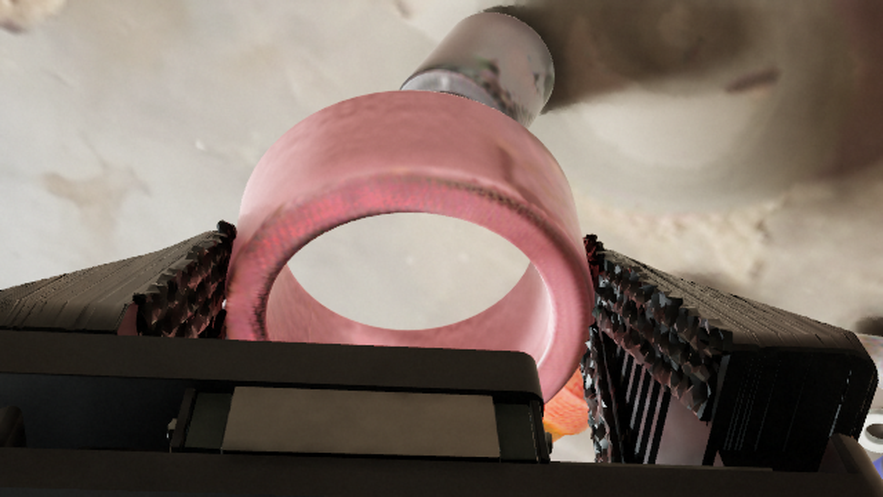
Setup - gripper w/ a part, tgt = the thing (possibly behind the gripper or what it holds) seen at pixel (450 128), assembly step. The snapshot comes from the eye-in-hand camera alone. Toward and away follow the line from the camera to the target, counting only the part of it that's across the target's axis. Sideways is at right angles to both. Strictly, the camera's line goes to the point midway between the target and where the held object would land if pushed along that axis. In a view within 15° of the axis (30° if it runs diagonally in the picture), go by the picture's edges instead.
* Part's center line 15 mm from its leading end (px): x=409, y=280
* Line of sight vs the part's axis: 38°
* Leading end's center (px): x=408, y=234
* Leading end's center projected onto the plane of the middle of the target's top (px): x=443, y=186
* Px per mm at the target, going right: 4.7
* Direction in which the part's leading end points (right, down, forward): [-0.03, -0.63, 0.78]
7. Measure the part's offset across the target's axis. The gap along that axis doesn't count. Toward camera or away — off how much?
14.2 mm away from the camera.
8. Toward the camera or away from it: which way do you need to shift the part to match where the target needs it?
Toward
